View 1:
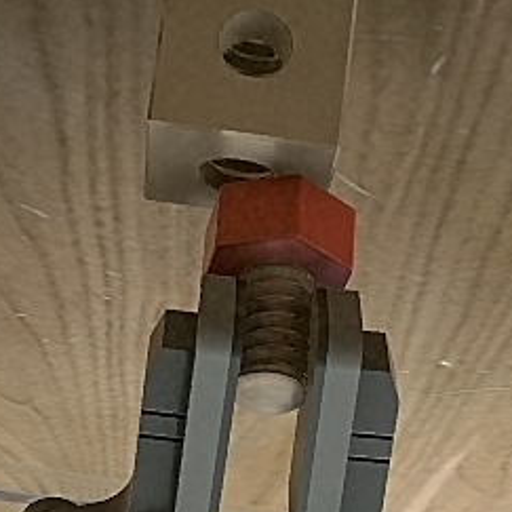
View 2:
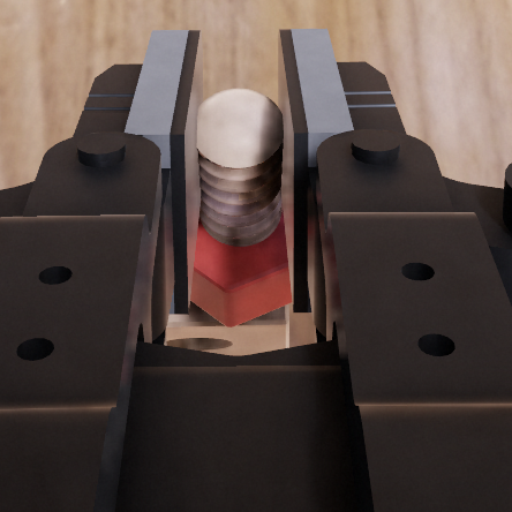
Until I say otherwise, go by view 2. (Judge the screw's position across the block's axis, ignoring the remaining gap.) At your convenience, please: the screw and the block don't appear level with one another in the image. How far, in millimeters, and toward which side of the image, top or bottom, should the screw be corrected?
Toward the top, 4.5 mm

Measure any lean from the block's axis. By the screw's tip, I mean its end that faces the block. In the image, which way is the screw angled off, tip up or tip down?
Tip down

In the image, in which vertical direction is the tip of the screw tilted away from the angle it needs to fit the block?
Down

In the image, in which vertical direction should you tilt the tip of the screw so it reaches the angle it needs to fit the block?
Up

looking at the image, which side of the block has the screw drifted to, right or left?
right
